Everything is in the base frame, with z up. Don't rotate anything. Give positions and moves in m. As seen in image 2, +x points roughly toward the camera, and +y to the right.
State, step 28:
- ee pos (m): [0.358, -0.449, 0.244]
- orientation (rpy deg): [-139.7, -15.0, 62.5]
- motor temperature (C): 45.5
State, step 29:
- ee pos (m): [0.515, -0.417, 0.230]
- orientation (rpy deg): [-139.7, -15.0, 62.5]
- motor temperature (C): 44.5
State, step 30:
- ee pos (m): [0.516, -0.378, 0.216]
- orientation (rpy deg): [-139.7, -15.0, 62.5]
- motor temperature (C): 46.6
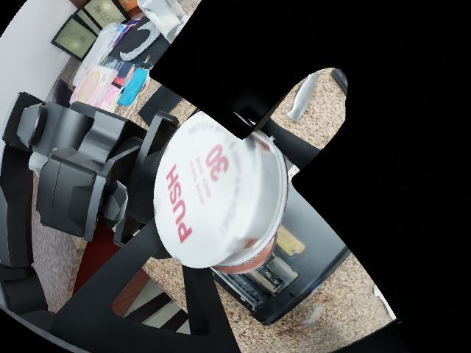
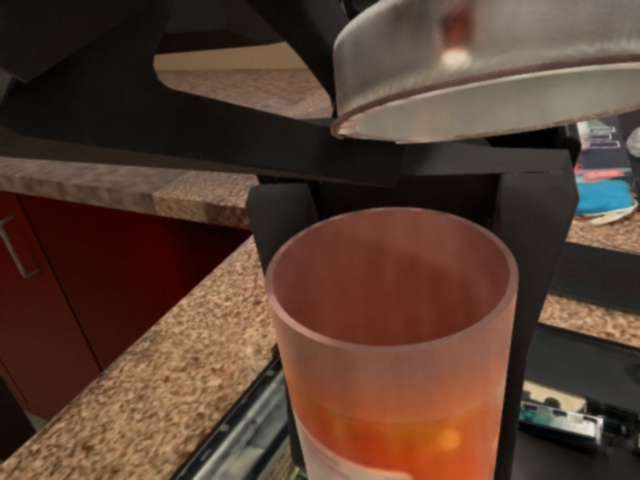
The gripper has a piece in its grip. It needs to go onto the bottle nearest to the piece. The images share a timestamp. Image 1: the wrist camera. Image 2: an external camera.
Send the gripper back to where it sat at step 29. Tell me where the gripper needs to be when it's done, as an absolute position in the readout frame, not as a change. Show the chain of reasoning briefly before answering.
Now at [0.516, -0.378, 0.216]
Move by [-0.001, -0.039, 0.014]
x: 0.516 - 0.001 = 0.515
y: -0.378 - 0.039 = -0.417
z: 0.216 + 0.014 = 0.230
Answer: [0.515, -0.417, 0.230]

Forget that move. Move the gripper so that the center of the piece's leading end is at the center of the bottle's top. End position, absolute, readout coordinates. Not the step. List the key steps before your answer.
Now at [0.516, -0.378, 0.216]
Move by [0.005, -0.021, -0.028]
x: 0.516 + 0.005 = 0.521
y: -0.378 - 0.021 = -0.399
z: 0.216 - 0.028 = 0.188
Answer: [0.521, -0.399, 0.188]
